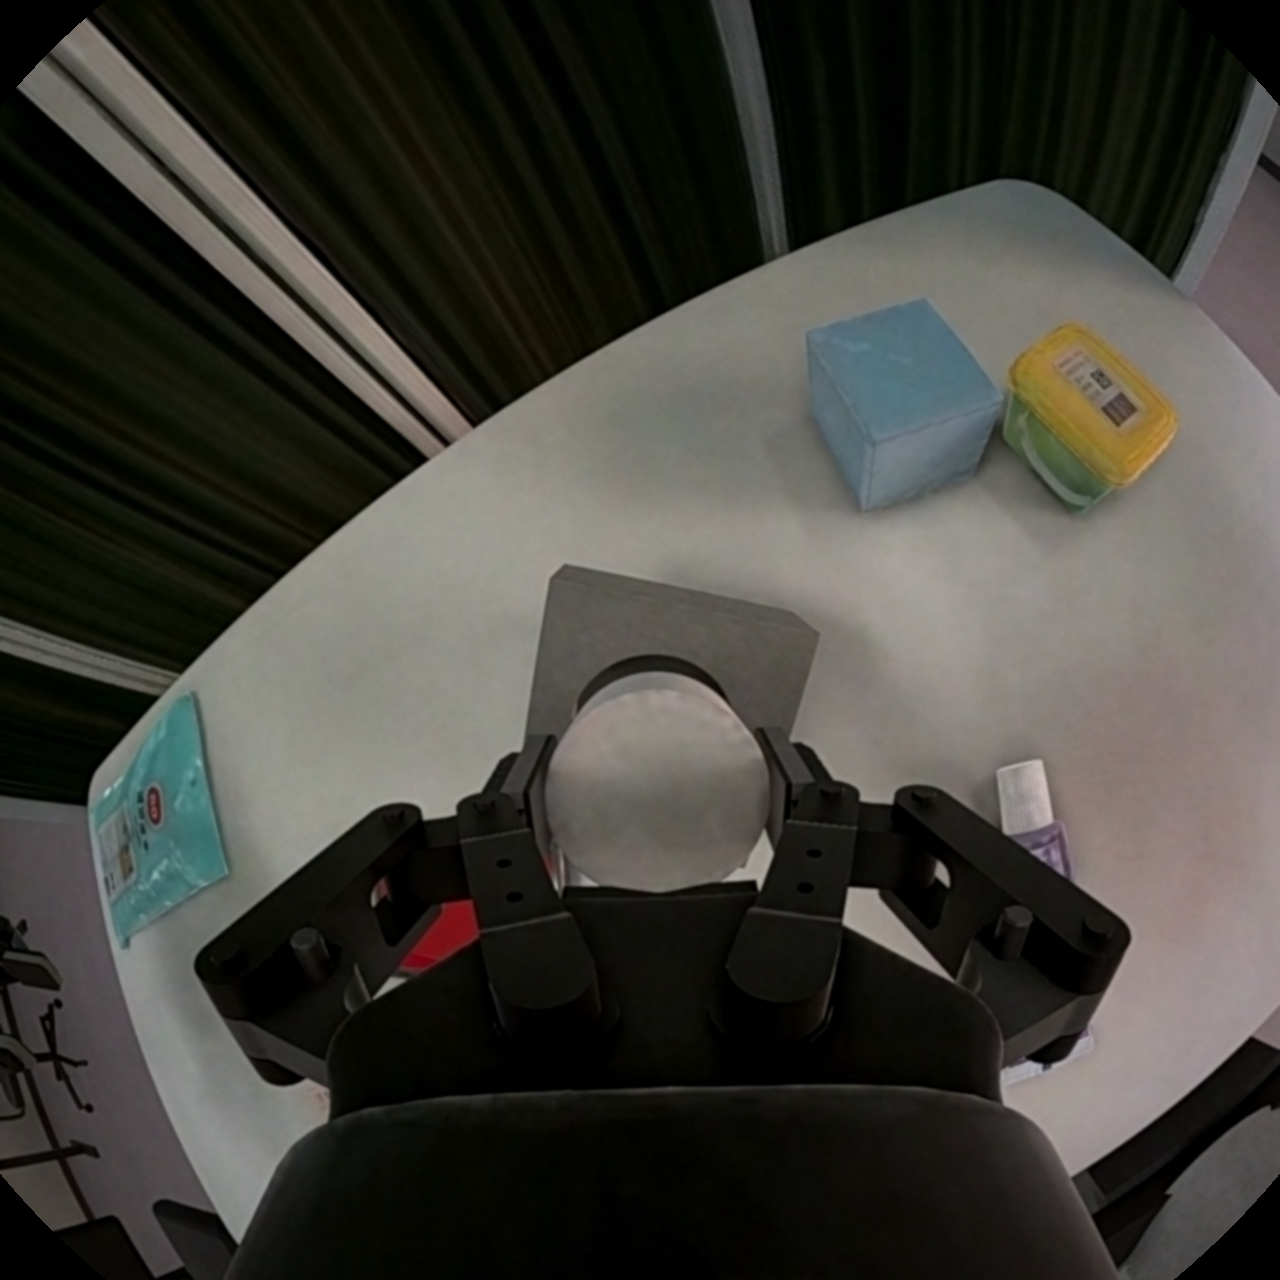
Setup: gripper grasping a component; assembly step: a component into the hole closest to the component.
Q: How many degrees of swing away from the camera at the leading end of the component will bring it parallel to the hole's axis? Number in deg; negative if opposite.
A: -11.4
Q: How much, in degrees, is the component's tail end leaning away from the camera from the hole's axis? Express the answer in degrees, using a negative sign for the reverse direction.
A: -11.4
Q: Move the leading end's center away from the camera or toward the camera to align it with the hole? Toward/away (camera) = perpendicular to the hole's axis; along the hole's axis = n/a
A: Away
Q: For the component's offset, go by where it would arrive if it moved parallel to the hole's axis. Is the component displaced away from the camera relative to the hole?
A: No
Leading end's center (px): (655,761)
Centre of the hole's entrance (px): (652,733)
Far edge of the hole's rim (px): (656,803)
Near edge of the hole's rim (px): (648,654)
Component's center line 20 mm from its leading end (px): (656,781)
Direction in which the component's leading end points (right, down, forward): [0.01, -0.06, 1.00]
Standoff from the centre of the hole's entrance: 34.3 mm
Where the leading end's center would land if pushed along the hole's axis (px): (653,717)
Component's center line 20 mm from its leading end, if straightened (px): (657,794)
